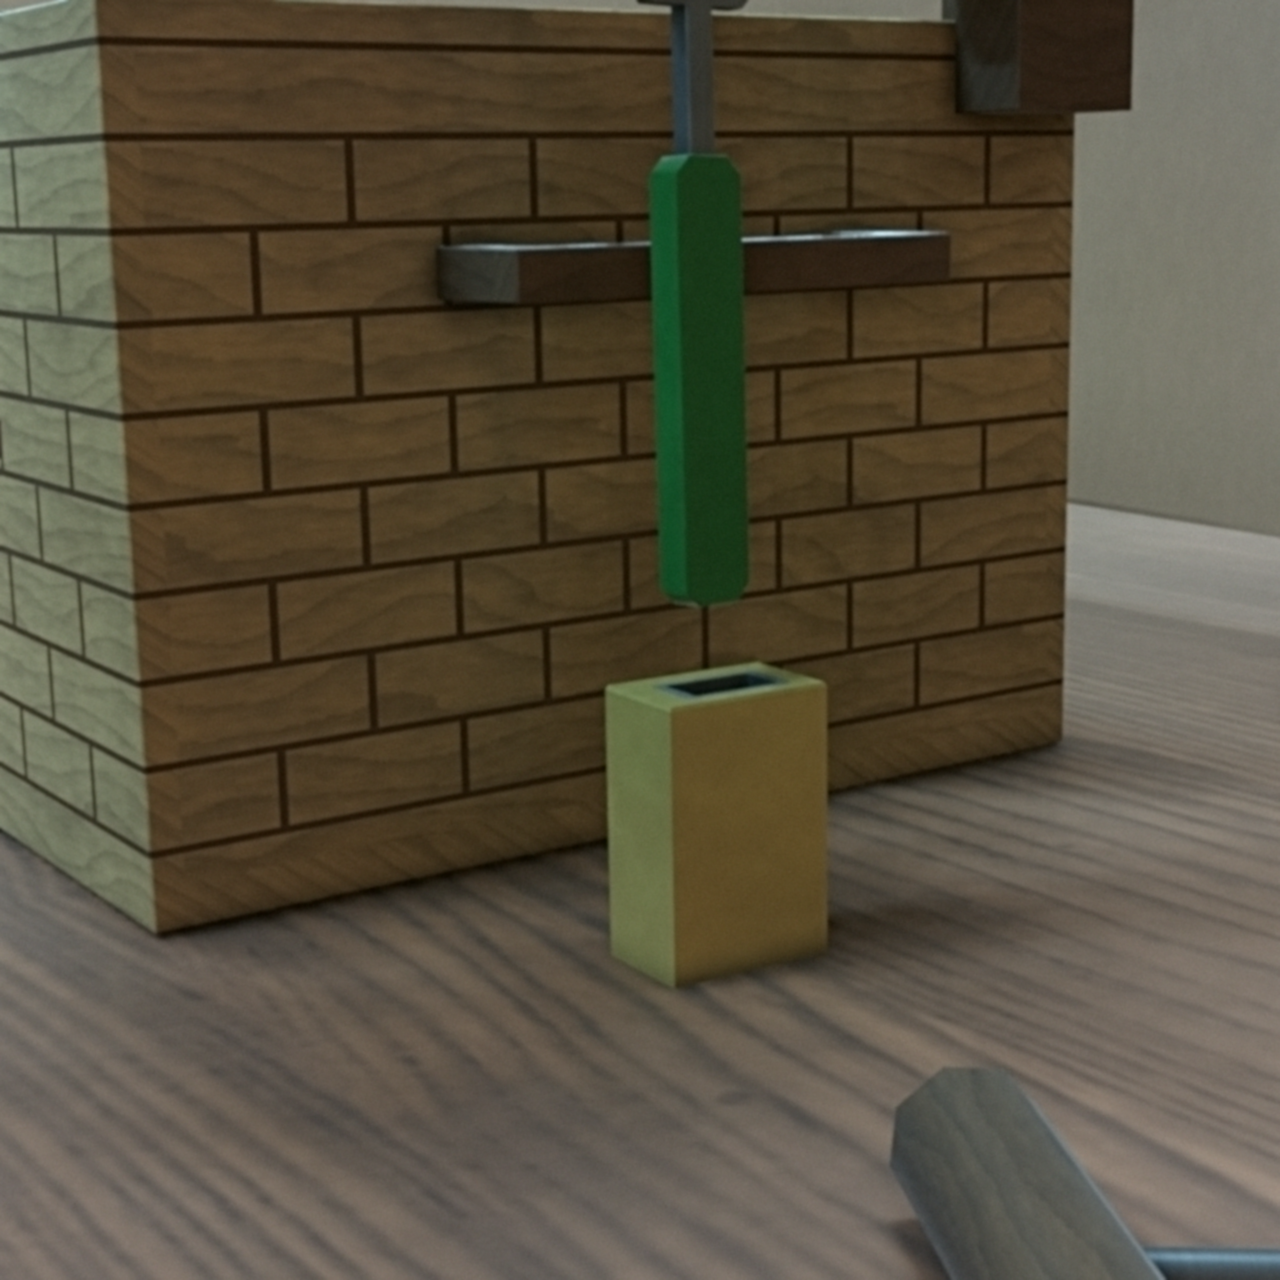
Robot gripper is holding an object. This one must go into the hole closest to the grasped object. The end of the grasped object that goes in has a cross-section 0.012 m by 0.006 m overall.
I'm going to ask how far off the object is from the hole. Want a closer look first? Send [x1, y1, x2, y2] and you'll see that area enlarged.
[410, 270, 890, 750]
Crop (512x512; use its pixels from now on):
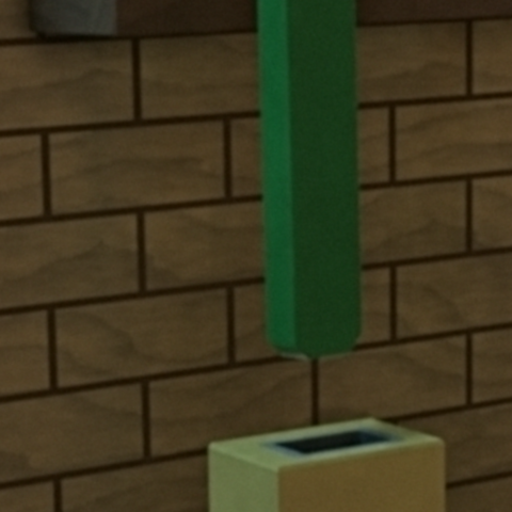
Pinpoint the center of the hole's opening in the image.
[332, 442]
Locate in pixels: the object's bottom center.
[315, 354]
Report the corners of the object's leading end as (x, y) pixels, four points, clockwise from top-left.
[271, 357], [328, 349], [358, 352], [301, 360]
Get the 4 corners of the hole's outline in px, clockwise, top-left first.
[271, 443], [359, 429], [393, 440], [304, 454]
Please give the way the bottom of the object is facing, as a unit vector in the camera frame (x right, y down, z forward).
[0.03, 0.99, 0.15]
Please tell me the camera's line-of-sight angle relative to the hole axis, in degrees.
77°
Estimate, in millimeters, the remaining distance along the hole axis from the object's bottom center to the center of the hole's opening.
11.0 mm
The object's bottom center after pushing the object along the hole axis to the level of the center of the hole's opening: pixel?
[316, 435]
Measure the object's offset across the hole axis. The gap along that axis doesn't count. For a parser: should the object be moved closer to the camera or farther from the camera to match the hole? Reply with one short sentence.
It should be moved closer to the camera.
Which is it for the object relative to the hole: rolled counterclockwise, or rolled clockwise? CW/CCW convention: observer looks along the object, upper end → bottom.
Counterclockwise
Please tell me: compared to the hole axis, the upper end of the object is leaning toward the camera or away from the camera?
Away
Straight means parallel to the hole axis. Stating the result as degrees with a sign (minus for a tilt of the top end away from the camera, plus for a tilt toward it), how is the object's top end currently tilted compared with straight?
-3°
